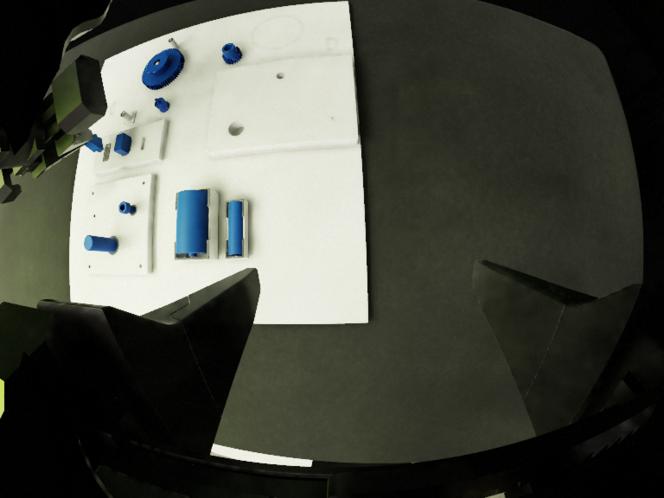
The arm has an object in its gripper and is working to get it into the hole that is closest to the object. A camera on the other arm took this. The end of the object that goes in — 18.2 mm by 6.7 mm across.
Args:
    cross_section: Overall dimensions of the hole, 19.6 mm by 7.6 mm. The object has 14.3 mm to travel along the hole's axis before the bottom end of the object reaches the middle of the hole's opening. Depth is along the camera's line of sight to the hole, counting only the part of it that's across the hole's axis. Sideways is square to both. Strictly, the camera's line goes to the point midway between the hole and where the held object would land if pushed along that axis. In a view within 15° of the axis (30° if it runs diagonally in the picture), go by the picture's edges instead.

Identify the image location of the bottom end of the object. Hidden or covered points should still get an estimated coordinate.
(100, 145)
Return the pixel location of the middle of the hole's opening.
(106, 152)
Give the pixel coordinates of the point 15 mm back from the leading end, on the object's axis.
(92, 142)
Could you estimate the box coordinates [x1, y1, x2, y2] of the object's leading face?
[98, 138, 103, 152]
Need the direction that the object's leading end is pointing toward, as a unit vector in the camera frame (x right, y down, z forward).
[0.07, -0.02, 1.00]
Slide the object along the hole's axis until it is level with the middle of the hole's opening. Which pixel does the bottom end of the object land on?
(108, 148)
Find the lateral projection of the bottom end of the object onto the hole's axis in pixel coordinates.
(99, 148)
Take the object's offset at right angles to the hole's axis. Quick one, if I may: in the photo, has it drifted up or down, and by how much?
Up, 4.7 mm
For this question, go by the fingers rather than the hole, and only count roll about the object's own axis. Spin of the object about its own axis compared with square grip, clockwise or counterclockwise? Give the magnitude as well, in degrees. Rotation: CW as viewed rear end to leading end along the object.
Unclear from this view: probably between 1.0° counterclockwise and 31.0° counterclockwise. I'd look again from closer, or from another side.
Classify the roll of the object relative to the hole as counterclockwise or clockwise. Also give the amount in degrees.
Can't tell exactly from this view: probably between 20.0° counterclockwise and 49.0° counterclockwise. A closer look or another angle would help.
